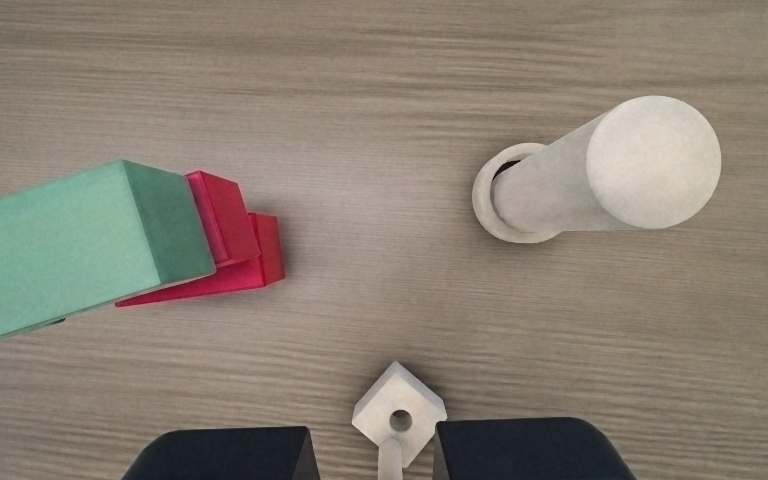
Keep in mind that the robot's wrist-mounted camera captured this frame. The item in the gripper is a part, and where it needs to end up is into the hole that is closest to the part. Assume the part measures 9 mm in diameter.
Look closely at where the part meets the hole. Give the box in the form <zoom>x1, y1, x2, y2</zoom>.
<zoom>340, 360, 460, 480</zoom>
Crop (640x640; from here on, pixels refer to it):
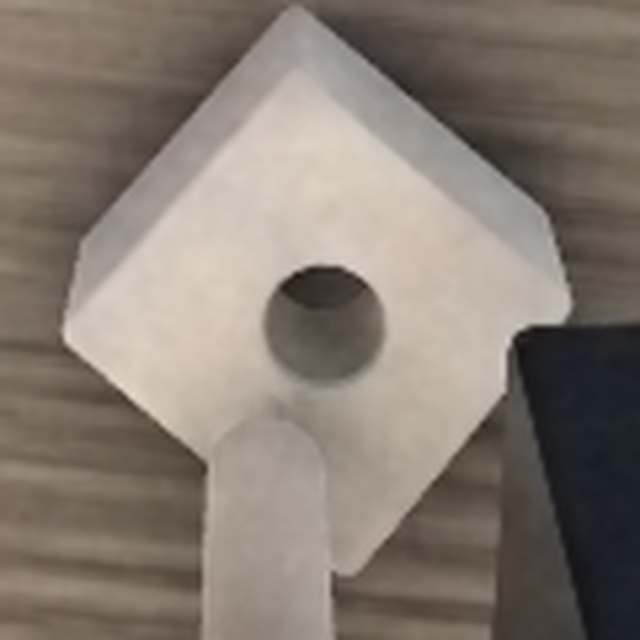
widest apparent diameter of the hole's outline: 122 px
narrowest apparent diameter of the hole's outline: 118 px
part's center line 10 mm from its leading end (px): [266, 557]
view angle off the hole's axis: 26°

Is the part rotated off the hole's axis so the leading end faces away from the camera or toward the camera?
toward
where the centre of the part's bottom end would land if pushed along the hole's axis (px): [266, 446]
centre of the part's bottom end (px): [265, 469]

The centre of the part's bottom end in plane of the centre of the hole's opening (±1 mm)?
no

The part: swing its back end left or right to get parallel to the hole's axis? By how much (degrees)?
left, 1°
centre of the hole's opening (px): [324, 328]

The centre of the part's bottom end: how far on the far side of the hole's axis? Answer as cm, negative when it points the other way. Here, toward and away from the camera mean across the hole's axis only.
0.94

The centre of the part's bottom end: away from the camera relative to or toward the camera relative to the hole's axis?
away
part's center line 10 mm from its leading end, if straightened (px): [264, 545]
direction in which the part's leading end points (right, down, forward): [0.01, -0.10, 0.99]
